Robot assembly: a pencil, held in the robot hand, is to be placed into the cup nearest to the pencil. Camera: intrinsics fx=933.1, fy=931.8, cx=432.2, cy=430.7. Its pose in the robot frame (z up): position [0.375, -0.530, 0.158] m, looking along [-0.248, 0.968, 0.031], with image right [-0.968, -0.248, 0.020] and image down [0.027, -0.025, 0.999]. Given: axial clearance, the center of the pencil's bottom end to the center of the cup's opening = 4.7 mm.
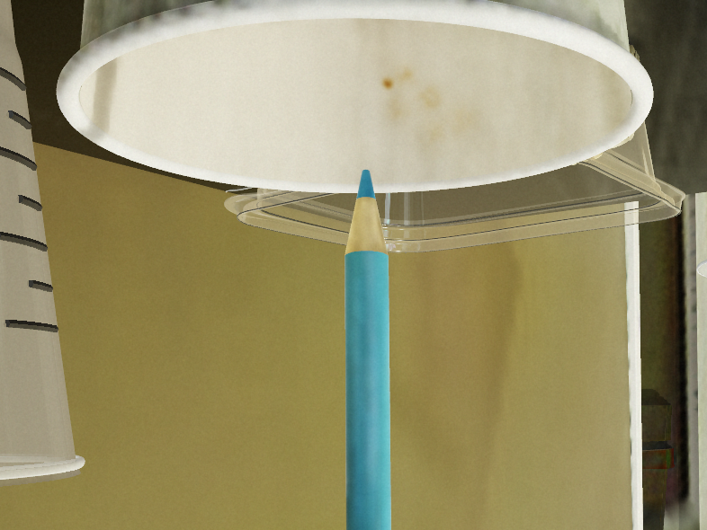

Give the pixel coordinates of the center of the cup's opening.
(361, 130)
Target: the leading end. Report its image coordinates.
(365, 169)
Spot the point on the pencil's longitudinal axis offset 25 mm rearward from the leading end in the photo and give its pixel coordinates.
(367, 320)
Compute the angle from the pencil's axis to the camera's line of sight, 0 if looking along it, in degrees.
69
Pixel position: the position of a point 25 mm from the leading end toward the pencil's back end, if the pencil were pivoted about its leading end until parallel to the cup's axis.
(369, 322)
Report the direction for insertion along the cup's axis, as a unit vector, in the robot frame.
[0.00, 0.00, -1.00]
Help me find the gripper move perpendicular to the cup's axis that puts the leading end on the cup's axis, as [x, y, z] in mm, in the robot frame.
[1.6, -5.4, 0.0]
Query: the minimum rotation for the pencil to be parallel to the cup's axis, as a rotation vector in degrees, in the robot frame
[-7, -2, 0]
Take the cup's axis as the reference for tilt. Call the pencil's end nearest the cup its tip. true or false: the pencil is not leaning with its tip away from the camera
false
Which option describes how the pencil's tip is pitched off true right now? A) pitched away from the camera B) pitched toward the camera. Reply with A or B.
A
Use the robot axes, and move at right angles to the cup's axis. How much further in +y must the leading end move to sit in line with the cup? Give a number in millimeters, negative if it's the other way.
-5
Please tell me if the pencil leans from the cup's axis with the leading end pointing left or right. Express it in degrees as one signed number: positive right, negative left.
1
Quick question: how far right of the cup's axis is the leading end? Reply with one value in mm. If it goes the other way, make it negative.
1
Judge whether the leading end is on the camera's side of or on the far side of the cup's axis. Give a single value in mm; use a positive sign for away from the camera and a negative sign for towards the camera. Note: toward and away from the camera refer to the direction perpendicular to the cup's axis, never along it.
6
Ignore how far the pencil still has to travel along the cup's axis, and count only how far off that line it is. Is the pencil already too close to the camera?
No
